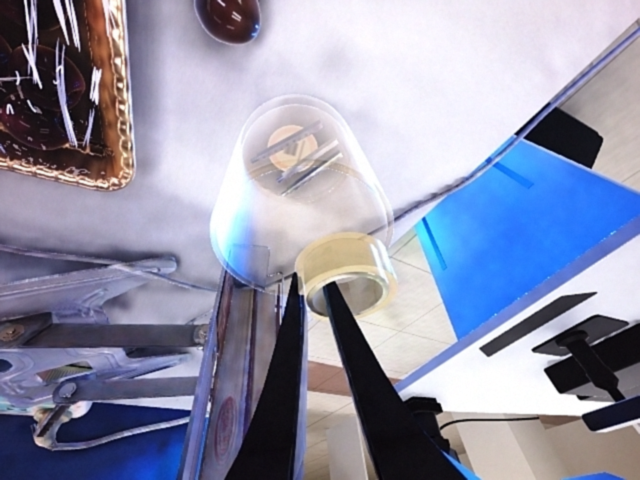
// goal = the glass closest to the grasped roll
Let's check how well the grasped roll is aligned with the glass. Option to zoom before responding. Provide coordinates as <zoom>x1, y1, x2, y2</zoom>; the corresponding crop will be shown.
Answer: <zoom>90, 20, 480, 410</zoom>
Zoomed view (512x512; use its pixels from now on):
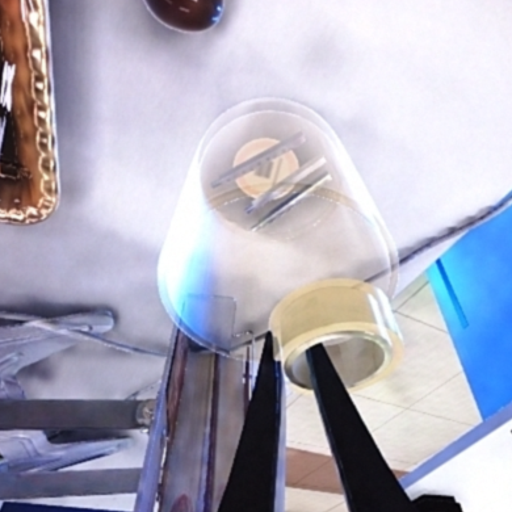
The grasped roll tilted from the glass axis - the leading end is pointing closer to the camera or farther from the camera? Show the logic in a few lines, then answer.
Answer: If it were straight, the grasped roll would be seen about 49° from end-on
It's seen about 52° from end-on
Its tail end leans 52 - 49 = 3° farther from the camera, so its leading end points closer to the camera
=> Closer
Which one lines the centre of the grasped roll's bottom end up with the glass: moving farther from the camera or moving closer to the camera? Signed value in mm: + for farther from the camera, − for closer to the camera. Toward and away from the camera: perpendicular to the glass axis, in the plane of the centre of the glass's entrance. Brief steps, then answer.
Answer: Leading end at (329, 321), glass at (281, 292)
Gap along the axis ≈ 6.9 mm
Pushed straight in, it lands at (326, 306)
Its miss has a component of 20.8 px farther from the camera
Scale that way ≈ 2.05 px/mm
Offset = 20.8 / 2.05 = 10.1 mm
=> -10.1
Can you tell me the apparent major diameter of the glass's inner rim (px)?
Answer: 225
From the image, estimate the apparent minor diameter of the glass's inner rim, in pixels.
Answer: 165
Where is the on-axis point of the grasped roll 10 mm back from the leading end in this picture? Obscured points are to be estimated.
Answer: (334, 345)
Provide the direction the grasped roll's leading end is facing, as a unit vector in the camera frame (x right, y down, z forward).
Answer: [-0.12, -0.72, 0.69]
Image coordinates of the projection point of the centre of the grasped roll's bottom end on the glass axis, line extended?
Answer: (283, 306)
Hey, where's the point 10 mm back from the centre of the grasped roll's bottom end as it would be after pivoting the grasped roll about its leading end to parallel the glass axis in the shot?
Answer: (333, 344)
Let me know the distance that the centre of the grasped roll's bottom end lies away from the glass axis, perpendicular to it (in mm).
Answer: 17.6
